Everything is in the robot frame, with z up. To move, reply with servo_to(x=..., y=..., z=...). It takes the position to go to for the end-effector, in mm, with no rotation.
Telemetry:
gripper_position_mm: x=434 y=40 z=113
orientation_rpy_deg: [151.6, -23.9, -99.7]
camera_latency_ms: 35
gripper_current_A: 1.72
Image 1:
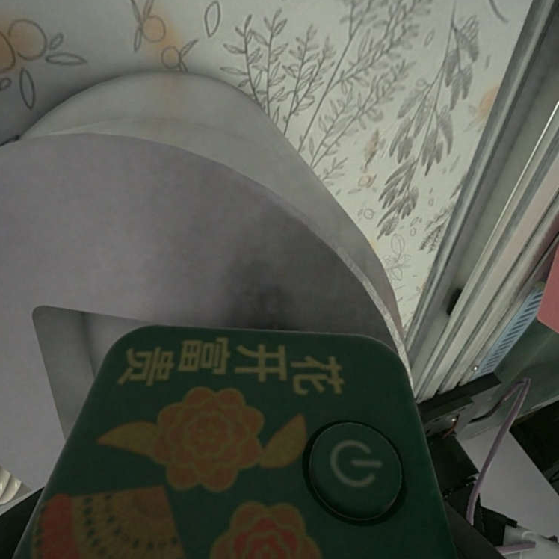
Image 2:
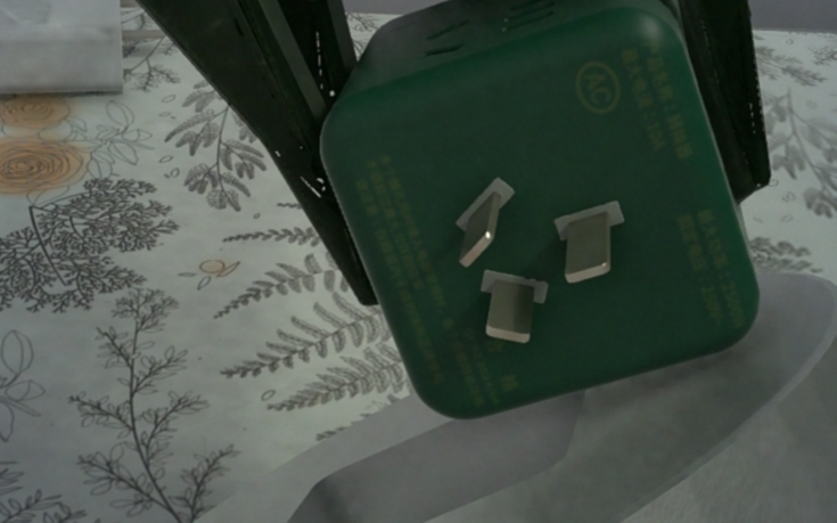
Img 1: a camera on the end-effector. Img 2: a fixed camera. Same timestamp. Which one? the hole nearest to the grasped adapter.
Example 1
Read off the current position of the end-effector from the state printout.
x=434 y=40 z=113
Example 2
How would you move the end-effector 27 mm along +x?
servo_to(x=461, y=40, z=113)
